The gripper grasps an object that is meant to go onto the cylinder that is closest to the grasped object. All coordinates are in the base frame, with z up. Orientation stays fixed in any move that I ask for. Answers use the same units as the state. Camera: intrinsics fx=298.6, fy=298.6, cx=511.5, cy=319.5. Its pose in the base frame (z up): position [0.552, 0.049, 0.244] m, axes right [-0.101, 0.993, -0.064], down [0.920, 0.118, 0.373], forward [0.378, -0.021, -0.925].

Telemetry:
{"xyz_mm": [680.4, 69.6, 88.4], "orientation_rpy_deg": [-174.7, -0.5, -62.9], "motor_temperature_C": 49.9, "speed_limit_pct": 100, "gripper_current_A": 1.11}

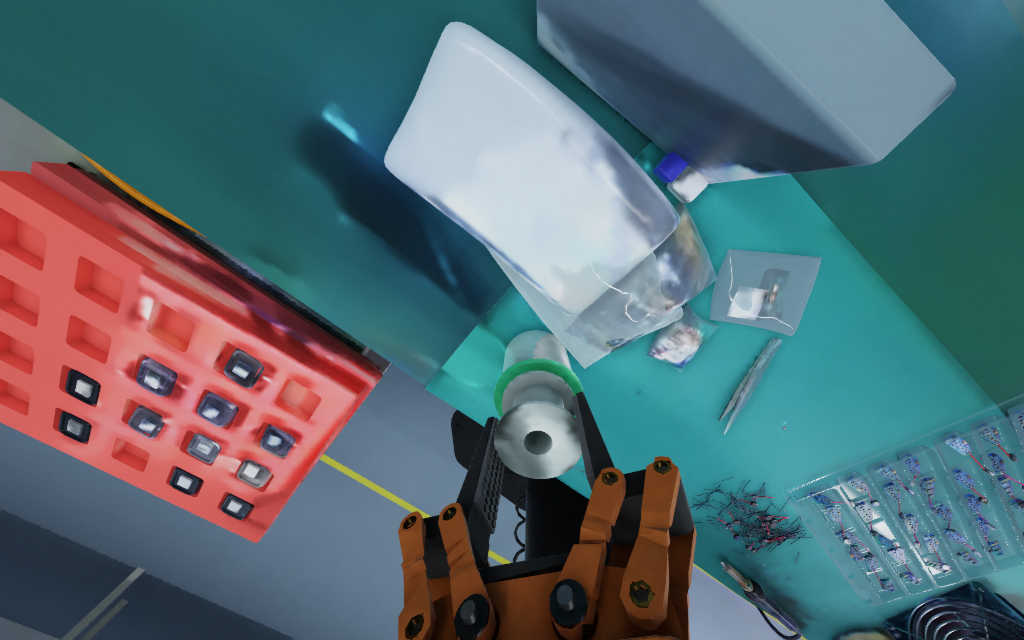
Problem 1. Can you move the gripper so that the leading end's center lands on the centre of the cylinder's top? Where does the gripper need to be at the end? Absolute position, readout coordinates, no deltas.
[685.6, 70.7, 78.4]
